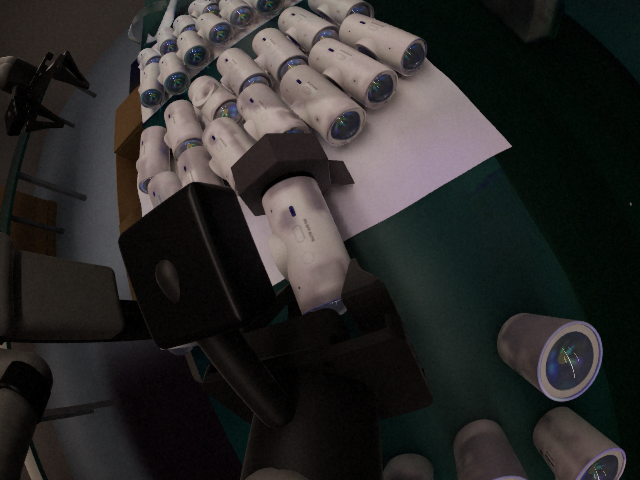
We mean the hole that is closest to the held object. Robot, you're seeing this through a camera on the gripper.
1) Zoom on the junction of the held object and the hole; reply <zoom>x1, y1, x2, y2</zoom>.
<zoom>170, 110, 390, 330</zoom>
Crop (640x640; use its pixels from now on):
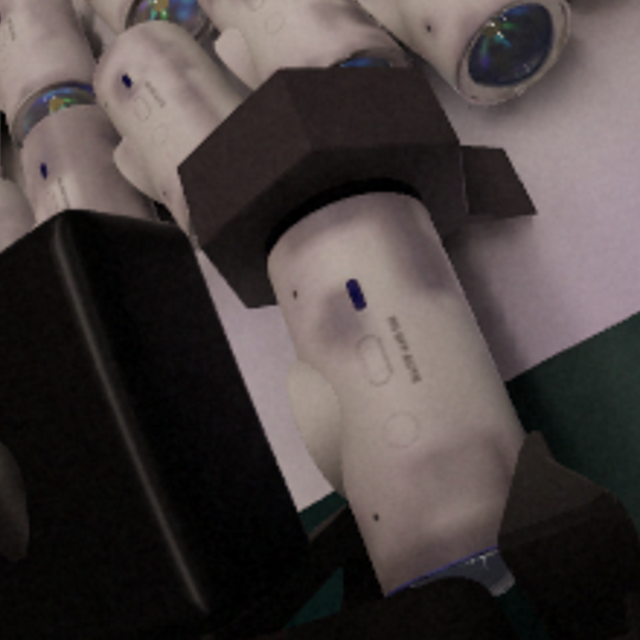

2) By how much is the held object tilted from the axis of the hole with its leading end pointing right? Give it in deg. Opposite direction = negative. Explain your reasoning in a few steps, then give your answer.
Leading end at x=347, y=241
50 mm back along its center line: x=410, y=400
If it were straight, that would be at x=412, y=398
The difference has a component of 2.4 px left
At about 3.86 px/mm, that's 2.4 / 3.86 = 0.6 mm
Its back end leans asin(0.6 / 50) = 1° that way, so its leading end points right
=> 1

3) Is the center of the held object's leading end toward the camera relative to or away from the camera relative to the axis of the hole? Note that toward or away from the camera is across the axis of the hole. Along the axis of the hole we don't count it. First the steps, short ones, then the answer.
Leading end at x=347, y=241, hole at x=344, y=231
Gap along the axis ≈ 5.7 mm
Pushed straight in, it lands at x=341, y=225
Its miss has a component of 7.4 px toward the camera
Scale that way ≈ 1.75 px/mm
Offset = 7.4 / 1.75 = 4.2 mm
=> Toward

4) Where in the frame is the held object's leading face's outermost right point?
x=426, y=210

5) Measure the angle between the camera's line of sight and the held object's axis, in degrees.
62°

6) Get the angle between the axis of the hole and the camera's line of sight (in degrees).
60°

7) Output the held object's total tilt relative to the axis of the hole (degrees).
1°
